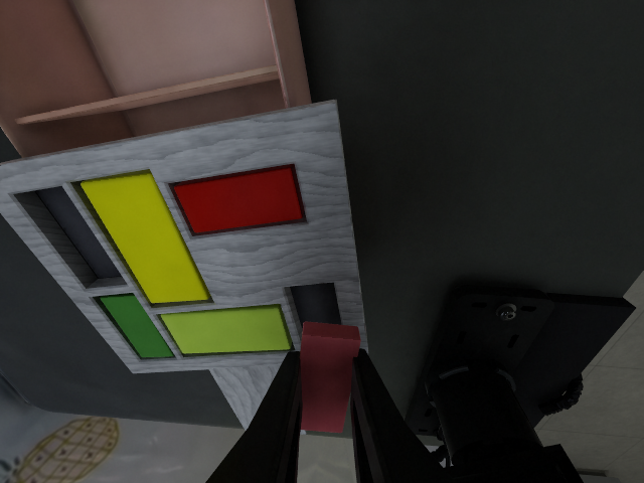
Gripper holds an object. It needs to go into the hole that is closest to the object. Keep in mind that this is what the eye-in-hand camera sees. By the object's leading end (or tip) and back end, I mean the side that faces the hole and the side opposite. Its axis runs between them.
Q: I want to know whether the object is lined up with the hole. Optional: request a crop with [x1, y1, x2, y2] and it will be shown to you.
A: [220, 210, 480, 470]
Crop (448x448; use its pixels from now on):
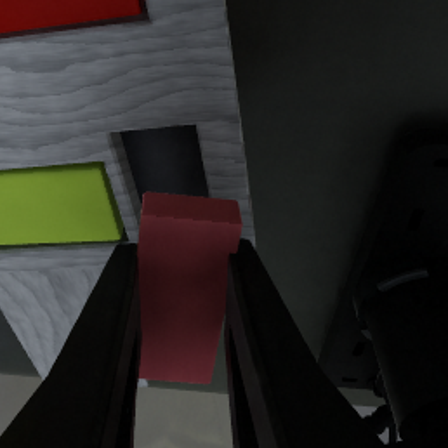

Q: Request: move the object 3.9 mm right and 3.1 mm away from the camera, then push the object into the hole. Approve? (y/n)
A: No. That move goes the wrong way. Tilt the object's back end 3° left and 11° away from the camera, pivoting on its leading end. Turn it 16° counterclockwise, as seen from its back end. Move the object 3.9 mm left and 3.1 mm away from the camera. Then push it straight in.

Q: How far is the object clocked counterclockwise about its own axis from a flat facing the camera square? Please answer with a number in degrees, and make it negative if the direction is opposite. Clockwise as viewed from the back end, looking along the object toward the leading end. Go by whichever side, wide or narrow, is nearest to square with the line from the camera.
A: -7

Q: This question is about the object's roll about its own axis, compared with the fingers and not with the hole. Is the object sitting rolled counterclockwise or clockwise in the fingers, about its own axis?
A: Clockwise
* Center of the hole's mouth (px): (168, 196)
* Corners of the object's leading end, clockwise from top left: (143, 189), (238, 198), (208, 353), (126, 346)
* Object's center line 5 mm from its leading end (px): (178, 297)
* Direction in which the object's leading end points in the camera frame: [0.00, -0.34, 0.94]
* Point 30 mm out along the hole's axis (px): (157, 307)
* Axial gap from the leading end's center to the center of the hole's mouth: 25.0 mm
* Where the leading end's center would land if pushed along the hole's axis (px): (183, 189)
